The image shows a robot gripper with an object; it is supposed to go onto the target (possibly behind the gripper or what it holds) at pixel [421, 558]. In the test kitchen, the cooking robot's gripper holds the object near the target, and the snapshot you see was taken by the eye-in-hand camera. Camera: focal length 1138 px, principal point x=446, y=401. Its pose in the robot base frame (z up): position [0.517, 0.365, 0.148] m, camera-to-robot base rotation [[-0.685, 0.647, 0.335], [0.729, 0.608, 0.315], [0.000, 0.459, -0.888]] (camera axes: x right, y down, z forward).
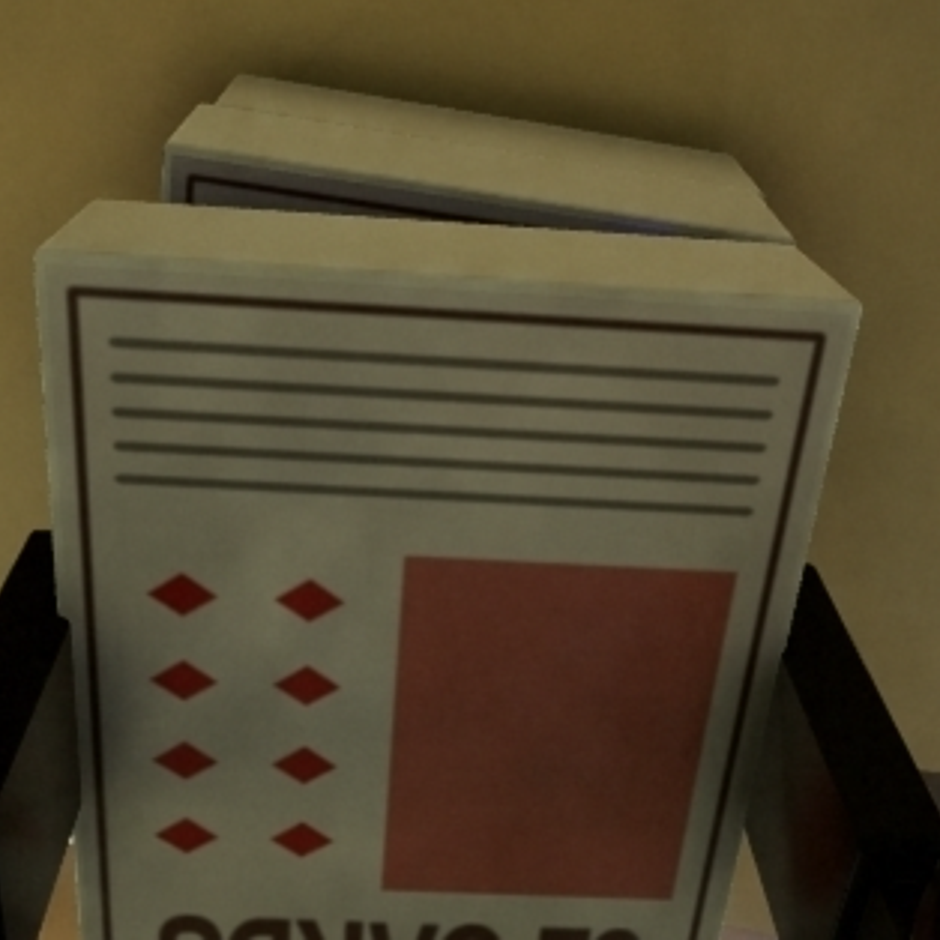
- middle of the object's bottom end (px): x=418, y=631
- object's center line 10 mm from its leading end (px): x=418, y=689
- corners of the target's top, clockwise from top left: x=158, y=138, x=804, y=238, x=607, y=855, x=129, y=801
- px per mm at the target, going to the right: 8.4
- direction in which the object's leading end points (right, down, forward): [-0.03, -0.39, 0.92]
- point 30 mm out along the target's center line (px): x=415, y=741
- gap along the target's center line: 13.9 mm
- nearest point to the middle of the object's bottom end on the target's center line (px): x=419, y=633
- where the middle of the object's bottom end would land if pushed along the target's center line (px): x=420, y=556

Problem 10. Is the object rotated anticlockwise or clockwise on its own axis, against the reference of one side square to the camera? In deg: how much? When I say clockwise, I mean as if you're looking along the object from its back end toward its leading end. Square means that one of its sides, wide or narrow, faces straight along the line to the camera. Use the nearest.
clockwise, 4°

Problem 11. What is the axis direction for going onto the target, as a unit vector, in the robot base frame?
[0.00, 0.00, -1.00]

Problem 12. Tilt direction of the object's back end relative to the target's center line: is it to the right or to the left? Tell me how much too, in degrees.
right, 1°

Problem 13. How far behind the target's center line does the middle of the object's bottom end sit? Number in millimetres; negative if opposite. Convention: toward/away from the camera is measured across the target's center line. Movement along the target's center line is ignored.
-0.3

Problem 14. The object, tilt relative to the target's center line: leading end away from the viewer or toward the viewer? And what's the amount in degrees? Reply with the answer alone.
away, 5°

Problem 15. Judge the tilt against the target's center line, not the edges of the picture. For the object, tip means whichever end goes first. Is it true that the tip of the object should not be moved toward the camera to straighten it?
No

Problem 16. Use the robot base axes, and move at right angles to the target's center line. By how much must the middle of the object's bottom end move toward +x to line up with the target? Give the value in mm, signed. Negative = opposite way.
+0.1

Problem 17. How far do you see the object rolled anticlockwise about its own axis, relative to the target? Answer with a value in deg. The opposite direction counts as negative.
+5

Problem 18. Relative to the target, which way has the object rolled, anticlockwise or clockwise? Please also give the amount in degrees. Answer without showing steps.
anticlockwise, 5°
